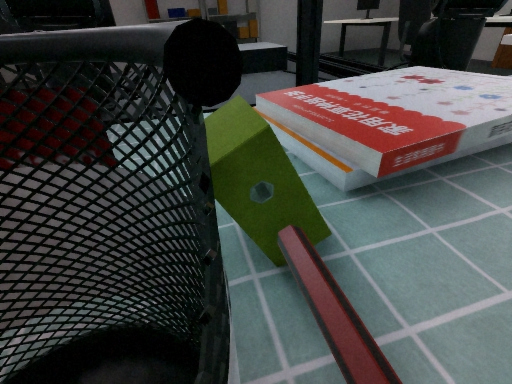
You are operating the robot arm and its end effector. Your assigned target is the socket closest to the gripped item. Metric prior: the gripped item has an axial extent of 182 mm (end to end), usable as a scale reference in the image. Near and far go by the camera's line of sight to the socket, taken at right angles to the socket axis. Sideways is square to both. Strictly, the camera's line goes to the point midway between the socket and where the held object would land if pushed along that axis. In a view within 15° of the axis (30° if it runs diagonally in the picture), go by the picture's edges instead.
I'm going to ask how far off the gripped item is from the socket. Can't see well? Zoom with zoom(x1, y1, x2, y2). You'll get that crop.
zoom(150, 100, 390, 340)
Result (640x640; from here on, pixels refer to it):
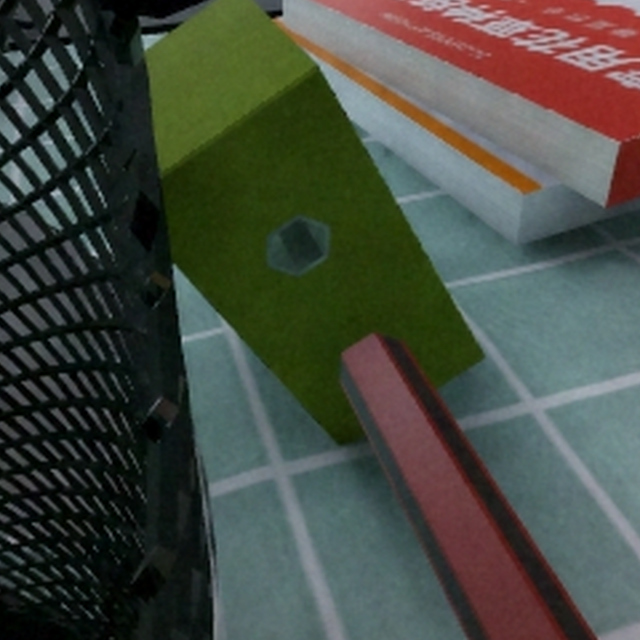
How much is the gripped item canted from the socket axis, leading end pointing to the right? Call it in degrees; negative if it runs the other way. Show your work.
Leading end at (371, 361)
30 mm back along its center line: (526, 633)
If it were straight, that would be at (529, 633)
The difference has a component of 2.0 px to the left
At about 14.03 px/mm, that's 2.0 / 14.03 = 0.1 mm
Its tail end leans asin(0.1 / 30) = 0° that way
=> 0
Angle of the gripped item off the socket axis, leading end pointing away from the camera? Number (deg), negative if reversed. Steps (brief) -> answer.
Leading end at (371, 361)
30 mm back along its center line: (526, 633)
If it were straight, that would be at (529, 633)
The difference has a component of 1.5 px nearer to the camera
At about 6.11 px/mm, that's 1.5 / 6.11 = 0.2 mm
Its tail end leans asin(0.2 / 30) = 0° that way
=> 0
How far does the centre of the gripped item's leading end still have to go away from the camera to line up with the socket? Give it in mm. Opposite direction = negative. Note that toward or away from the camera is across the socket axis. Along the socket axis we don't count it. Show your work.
Leading end at (371, 361), socket at (298, 246)
Gap along the axis ≈ 26.3 mm
Pushed straight in, it lands at (299, 236)
Its miss has a component of 8.3 px nearer to the camera
Scale that way ≈ 5.92 px/mm
Offset = 8.3 / 5.92 = 1.4 mm
=> 1.4
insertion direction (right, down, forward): [-0.27, -0.51, 0.81]
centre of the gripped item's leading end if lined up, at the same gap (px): (370, 372)
